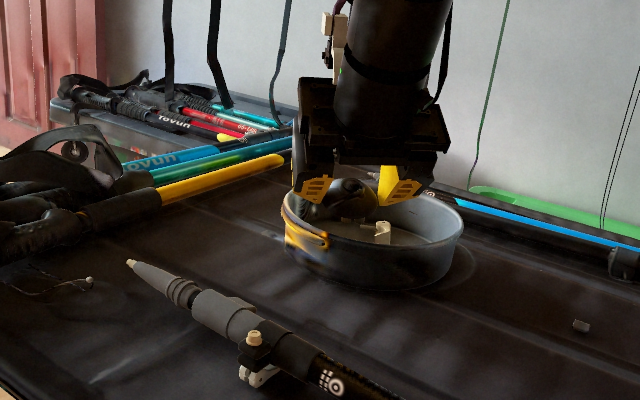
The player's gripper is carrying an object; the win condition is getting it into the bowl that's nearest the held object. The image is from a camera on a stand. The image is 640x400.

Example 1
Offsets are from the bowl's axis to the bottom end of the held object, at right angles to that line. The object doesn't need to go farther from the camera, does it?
Yes, it does.
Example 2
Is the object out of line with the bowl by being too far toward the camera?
Yes
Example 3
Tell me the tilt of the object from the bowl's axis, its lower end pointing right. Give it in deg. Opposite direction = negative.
-4
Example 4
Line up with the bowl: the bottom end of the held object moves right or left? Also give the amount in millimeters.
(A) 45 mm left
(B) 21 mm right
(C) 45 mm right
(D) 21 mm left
B
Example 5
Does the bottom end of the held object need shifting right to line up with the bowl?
Yes
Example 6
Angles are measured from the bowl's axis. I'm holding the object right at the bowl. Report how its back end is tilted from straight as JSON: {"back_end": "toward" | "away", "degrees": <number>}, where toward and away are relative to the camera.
{"back_end": "toward", "degrees": 20}
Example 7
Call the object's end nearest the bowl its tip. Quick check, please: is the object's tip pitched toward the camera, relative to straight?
No
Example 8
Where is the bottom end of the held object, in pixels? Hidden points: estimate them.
[349, 199]
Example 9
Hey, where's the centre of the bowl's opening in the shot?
[373, 207]
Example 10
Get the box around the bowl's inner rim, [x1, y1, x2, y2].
[288, 179, 459, 244]
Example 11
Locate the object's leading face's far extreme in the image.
[352, 181]
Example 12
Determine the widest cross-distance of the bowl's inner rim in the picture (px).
173 px
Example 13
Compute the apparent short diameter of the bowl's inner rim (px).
60 px
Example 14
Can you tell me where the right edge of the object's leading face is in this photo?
[377, 205]
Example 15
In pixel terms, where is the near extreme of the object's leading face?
[345, 218]
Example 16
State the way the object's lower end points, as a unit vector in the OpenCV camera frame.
[-0.13, 0.75, 0.65]
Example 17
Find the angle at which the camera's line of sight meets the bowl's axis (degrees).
70°
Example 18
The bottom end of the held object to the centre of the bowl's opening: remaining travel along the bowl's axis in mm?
12 mm
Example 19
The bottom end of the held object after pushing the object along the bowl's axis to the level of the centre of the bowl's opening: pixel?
[347, 213]
